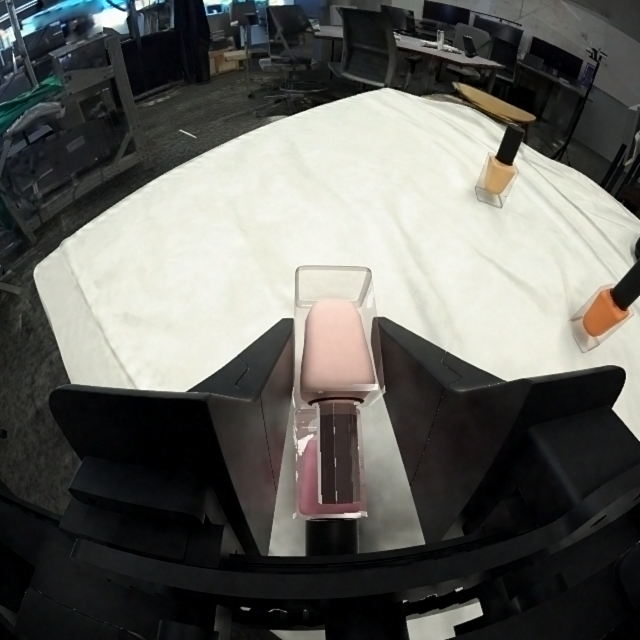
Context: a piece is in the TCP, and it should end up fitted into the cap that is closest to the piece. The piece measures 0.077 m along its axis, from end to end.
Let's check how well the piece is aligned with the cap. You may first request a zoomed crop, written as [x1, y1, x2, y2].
[180, 340, 390, 550]
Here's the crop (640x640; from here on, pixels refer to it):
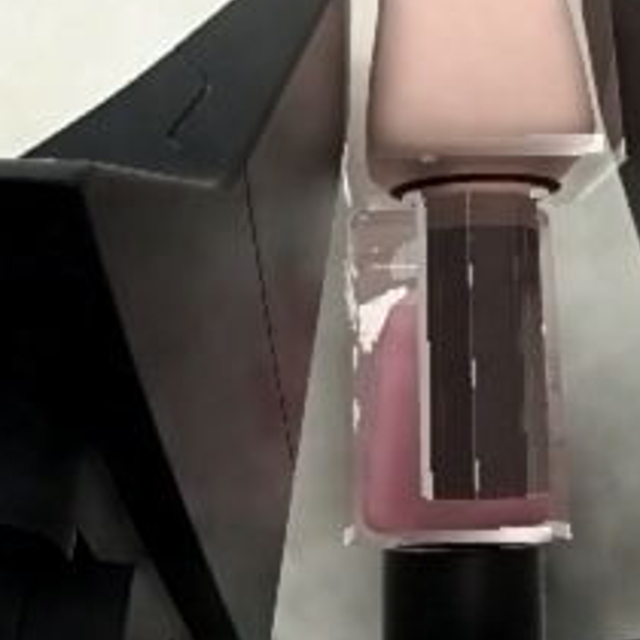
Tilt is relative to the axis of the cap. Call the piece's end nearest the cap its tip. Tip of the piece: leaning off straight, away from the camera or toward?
Away
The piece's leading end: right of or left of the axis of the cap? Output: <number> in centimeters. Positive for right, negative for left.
+0.25
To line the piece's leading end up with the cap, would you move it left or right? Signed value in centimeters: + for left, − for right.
+0.25
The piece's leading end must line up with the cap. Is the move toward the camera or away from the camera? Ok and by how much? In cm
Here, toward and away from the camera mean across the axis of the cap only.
Can't tell exactly from this view: probably between 0.80 cm toward and 2.10 cm away. I'd look again from closer, or from another side.
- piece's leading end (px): (485, 494)
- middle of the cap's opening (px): (461, 545)
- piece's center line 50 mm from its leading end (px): (470, 33)
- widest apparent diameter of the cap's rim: 136 px
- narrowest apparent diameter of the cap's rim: 6 px
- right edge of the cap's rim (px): (530, 543)
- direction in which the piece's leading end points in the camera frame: [0.02, 0.90, -0.44]
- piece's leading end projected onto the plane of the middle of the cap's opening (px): (486, 547)
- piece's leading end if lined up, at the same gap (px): (460, 495)
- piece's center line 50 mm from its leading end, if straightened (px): (473, 54)
